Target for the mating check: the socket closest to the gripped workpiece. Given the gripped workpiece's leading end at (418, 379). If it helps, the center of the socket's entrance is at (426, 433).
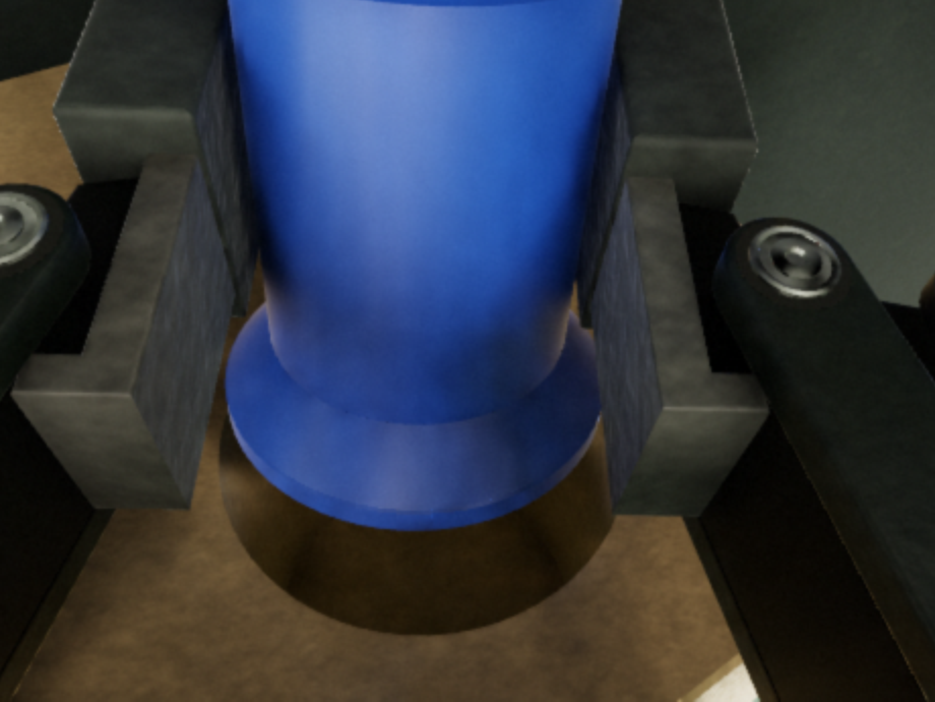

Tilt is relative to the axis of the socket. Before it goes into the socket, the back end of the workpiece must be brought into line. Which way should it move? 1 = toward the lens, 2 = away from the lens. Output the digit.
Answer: 1
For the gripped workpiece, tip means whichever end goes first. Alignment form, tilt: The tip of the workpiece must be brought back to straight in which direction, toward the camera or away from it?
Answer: The tip must be brought back 9° away from the camera.
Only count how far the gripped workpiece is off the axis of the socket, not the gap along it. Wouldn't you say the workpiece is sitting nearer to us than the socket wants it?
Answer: No
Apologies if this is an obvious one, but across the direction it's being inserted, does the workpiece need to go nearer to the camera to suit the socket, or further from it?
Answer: nearer
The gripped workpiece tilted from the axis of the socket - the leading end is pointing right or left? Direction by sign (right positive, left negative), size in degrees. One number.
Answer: -1
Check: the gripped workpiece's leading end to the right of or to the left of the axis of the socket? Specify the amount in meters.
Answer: 0.001 m left
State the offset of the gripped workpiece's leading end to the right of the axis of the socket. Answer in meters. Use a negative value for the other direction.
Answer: -0.001
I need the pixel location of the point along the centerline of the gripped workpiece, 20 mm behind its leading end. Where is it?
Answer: (423, 181)
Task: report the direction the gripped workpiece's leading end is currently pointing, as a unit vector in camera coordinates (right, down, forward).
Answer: [-0.07, 0.77, 0.63]
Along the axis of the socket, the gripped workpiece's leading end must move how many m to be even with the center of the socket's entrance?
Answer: 0.003 m
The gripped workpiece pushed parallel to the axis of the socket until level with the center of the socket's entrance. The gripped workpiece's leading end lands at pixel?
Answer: (418, 401)
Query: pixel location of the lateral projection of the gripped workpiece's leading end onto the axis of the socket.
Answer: (426, 412)
